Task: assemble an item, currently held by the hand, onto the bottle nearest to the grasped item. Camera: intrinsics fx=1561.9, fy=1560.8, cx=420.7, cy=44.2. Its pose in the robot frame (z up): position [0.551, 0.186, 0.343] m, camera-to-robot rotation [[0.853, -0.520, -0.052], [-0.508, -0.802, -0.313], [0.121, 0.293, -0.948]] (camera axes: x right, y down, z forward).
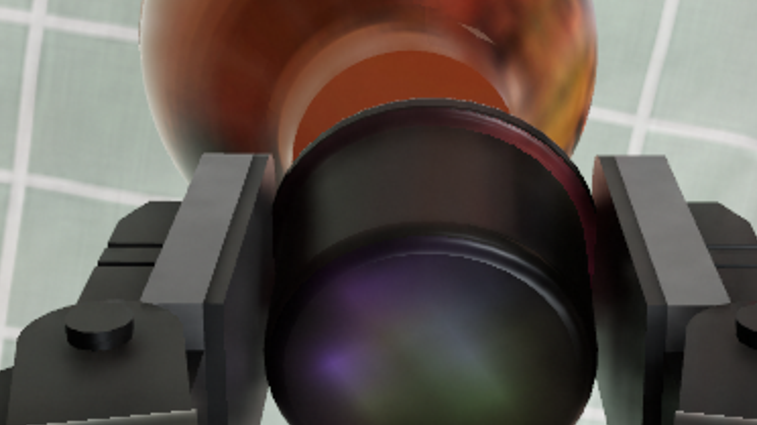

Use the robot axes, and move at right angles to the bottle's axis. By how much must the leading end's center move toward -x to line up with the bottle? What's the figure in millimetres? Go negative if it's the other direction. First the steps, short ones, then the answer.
Move to the right ≈ -0.3 mm, along [0.97, -0.26, 0.00]
Move further from the camera ≈ -0.2 mm, along [-0.26, -0.97, 0.00]
x: -0.3 × 0.97 + -0.2 × -0.26 = -0.2 mm
=> 0.2
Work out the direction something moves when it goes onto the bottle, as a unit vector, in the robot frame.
[0.00, 0.00, -1.00]
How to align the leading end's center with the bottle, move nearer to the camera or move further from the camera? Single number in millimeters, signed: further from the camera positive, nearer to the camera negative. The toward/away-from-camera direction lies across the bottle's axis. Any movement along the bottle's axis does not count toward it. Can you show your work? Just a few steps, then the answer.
Leading end at (434, 239), bottle at (406, 159)
Gap along the axis ≈ 22.1 mm
Pushed straight on, it lands at (409, 160)
Its miss has a component of 1.8 px further from the camera
Scale that way ≈ 8.06 px/mm
Offset = 1.8 / 8.06 = 0.2 mm
=> -0.2
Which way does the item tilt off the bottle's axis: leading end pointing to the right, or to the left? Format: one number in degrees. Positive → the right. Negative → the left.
11
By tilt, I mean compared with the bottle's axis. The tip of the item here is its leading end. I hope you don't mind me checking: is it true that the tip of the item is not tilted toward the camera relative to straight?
No
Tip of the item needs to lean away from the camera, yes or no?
Yes
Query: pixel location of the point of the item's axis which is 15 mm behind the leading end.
(431, 332)
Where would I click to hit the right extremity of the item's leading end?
(596, 206)
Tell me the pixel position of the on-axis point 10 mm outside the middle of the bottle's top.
(416, 192)
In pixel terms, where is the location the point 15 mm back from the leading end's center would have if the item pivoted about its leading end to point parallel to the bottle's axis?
(455, 305)
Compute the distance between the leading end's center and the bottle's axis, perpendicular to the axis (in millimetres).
0.4
